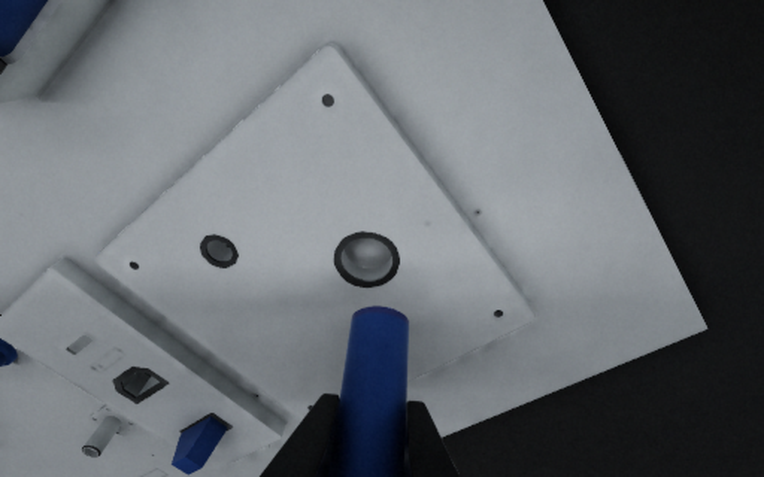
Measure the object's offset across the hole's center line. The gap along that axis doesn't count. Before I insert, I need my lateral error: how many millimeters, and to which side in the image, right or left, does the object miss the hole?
6.2 mm, right

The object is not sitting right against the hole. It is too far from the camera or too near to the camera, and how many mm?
Too far from the camera, by 2.7 mm.

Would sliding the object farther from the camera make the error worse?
Yes

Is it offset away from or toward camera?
Away

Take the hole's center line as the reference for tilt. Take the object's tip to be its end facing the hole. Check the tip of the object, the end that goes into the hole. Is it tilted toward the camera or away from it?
Toward the camera

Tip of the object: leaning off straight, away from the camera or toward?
Toward

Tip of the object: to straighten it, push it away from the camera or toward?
Away
